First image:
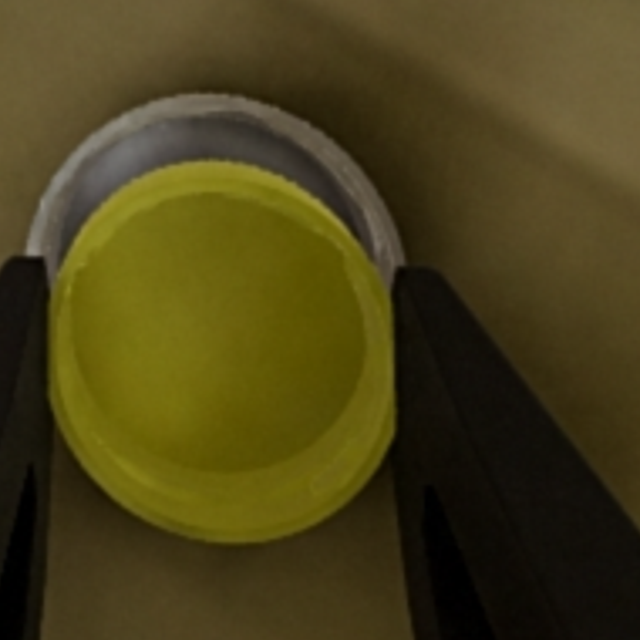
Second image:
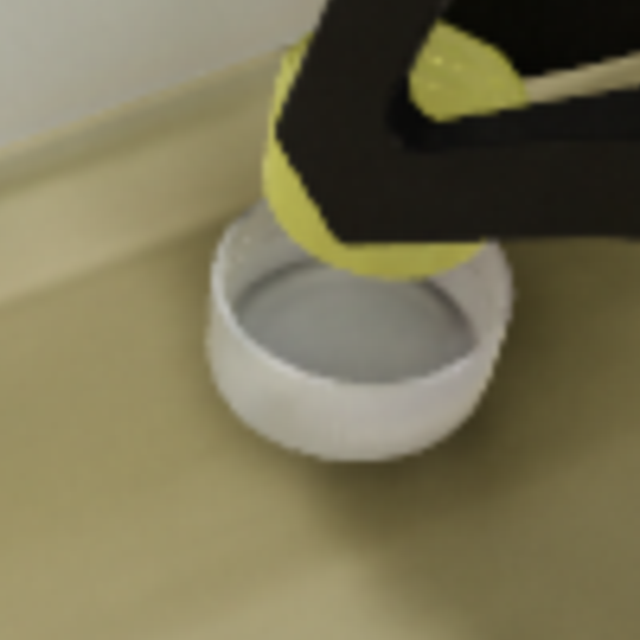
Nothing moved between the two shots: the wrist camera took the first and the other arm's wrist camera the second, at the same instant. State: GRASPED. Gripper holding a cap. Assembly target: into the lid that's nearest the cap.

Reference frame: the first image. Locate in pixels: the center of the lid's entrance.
(211, 288)
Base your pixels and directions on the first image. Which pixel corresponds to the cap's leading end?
(214, 317)
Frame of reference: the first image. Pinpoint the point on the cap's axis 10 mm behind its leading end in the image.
(219, 355)
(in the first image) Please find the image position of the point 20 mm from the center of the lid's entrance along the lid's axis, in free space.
(219, 341)
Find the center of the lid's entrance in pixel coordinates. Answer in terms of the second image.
(362, 278)
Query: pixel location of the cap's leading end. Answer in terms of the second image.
(381, 193)
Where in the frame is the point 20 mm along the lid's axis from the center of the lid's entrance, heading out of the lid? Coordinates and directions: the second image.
(394, 112)
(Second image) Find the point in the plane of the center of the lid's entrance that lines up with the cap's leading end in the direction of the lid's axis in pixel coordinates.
(364, 279)
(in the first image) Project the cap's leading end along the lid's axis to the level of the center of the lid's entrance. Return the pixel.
(210, 291)
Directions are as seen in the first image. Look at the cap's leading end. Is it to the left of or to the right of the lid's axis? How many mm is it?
left, 0.1 mm
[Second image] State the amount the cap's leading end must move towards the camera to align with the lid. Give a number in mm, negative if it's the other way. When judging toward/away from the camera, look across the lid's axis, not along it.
-0.2
